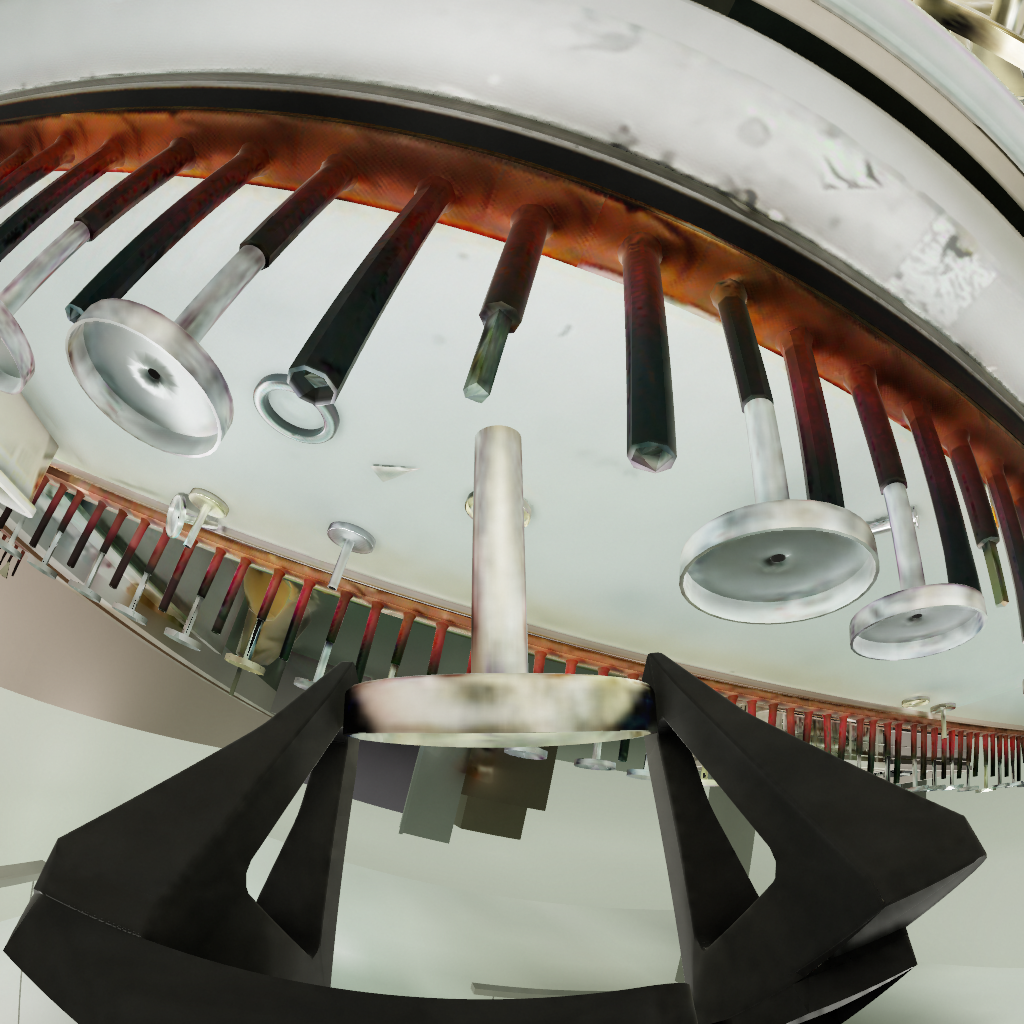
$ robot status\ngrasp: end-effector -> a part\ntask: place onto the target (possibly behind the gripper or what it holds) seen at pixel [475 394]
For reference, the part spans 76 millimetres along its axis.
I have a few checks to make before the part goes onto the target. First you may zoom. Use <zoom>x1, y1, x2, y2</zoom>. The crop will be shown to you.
<zoom>380, 290, 650, 560</zoom>
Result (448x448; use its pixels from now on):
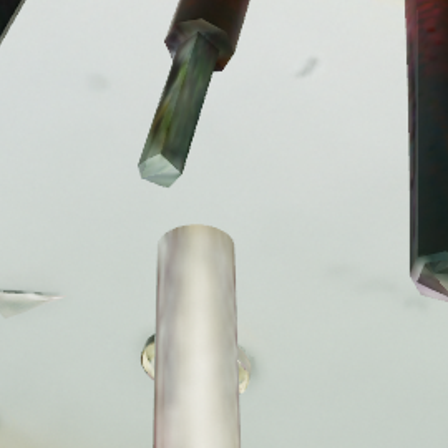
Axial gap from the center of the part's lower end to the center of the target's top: 27.3 mm
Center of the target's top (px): [158, 173]
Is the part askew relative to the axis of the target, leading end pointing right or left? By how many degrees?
Left, 13 deg
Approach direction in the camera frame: [0.20, -0.83, 0.52]
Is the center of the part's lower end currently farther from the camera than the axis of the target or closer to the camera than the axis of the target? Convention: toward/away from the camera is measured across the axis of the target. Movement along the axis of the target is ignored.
Closer
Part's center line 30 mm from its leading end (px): [196, 419]
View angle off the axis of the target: 48 deg
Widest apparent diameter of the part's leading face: 77 px
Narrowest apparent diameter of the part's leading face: 45 px
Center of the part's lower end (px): [195, 247]
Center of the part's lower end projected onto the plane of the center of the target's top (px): [229, 133]
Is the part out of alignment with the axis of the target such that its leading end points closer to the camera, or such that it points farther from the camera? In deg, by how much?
Closer, 1 deg
